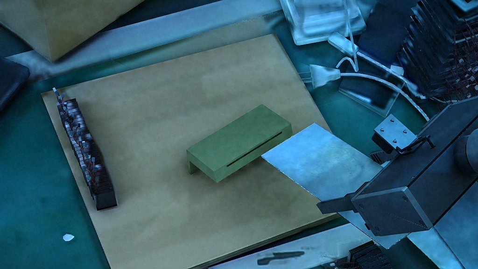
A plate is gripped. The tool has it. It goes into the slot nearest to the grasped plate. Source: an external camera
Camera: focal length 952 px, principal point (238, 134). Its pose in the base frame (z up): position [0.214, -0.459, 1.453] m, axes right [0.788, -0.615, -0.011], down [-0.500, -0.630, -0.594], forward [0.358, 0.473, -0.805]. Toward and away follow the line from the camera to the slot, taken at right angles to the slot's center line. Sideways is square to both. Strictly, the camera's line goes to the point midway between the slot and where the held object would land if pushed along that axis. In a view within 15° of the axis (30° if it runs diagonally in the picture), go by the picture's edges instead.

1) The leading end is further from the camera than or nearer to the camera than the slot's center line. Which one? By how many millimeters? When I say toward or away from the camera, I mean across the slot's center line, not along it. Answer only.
Further, 6.4 mm

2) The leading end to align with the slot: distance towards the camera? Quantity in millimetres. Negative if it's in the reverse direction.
6.4

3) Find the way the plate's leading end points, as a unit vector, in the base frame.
[0.01, 0.95, -0.30]

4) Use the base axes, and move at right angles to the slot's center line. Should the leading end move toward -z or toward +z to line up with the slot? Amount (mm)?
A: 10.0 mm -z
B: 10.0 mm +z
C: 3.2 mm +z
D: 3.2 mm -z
A

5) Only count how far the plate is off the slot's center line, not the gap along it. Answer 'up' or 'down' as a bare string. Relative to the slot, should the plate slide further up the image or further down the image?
down

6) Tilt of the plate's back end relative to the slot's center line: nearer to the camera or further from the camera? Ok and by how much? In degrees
0°

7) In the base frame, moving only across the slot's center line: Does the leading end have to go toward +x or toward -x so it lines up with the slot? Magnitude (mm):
-x, 30.2 mm

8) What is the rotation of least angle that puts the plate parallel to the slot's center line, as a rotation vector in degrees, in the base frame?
[0, 0, 0]

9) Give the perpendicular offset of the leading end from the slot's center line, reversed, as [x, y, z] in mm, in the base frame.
[-30.2, -3.1, -10.0]
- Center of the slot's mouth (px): (254, 149)
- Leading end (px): (288, 139)
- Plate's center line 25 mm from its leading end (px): (302, 148)
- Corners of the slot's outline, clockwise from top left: (226, 165), (281, 131), (282, 132), (226, 167)
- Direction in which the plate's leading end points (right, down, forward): [-0.58, -0.42, 0.70]
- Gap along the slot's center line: 27.3 mm
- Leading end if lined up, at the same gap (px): (269, 159)
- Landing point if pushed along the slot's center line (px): (273, 129)
